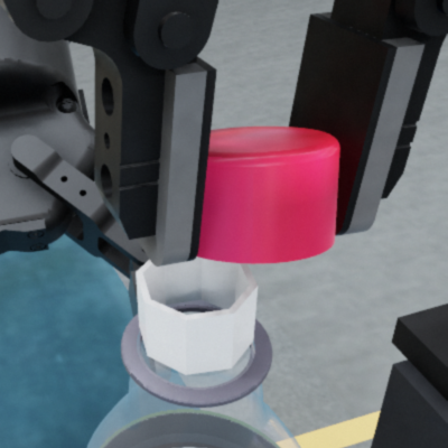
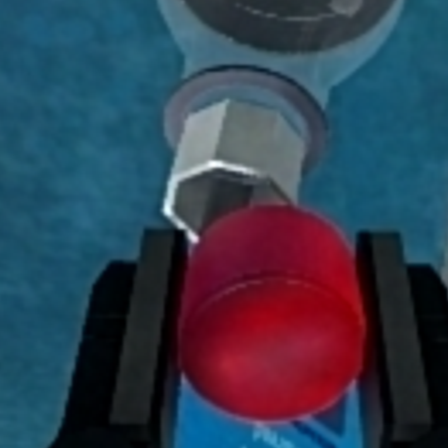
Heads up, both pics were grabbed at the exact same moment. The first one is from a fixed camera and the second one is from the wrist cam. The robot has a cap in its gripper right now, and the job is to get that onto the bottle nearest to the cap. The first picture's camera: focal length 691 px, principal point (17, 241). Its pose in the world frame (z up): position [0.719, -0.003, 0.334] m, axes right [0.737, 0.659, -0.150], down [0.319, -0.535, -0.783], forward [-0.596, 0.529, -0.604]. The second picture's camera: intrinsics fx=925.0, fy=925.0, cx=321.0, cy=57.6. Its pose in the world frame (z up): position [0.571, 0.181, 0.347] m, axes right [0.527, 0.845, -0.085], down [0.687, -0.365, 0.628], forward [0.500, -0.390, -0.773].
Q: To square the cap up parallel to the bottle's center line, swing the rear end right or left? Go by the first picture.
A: Right

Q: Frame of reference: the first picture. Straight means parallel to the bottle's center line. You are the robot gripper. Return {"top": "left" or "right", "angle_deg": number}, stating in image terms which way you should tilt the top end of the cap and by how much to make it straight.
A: {"top": "right", "angle_deg": 2}

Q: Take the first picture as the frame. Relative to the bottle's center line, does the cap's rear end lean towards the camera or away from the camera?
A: Away

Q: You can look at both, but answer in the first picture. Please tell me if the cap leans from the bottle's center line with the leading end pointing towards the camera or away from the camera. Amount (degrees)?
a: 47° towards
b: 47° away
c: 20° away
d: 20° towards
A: d

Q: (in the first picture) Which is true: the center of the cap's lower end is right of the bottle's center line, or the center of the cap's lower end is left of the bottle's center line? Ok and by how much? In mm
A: Right, 10.1 mm

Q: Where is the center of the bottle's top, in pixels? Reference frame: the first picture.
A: (195, 278)

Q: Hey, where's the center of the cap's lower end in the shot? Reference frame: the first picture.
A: (249, 236)

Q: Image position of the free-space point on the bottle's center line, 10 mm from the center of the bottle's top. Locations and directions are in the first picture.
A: (195, 240)

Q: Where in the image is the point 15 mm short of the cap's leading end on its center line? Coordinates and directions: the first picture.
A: (250, 160)

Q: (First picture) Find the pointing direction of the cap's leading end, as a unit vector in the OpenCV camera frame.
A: [0.09, 0.95, 0.31]

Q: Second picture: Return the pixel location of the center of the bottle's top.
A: (228, 208)

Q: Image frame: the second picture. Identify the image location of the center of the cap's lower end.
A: (270, 279)

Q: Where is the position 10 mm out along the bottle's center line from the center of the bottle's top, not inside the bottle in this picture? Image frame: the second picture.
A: (219, 252)

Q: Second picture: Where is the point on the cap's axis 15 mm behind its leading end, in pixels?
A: (272, 335)

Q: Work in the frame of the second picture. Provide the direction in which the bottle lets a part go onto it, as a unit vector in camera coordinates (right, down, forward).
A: [0.09, -0.63, 0.77]

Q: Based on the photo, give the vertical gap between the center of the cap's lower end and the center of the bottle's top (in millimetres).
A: 11.2 mm

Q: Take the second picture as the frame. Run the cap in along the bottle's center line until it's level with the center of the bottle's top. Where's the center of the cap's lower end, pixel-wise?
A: (278, 230)

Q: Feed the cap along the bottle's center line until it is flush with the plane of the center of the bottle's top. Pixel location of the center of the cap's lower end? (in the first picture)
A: (246, 280)

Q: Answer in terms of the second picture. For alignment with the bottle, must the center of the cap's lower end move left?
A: Yes

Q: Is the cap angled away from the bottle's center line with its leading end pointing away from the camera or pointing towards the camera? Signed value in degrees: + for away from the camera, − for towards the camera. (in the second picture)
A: 19

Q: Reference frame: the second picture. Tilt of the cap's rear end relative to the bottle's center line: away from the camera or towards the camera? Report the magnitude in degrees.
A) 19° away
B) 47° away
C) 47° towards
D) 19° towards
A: D
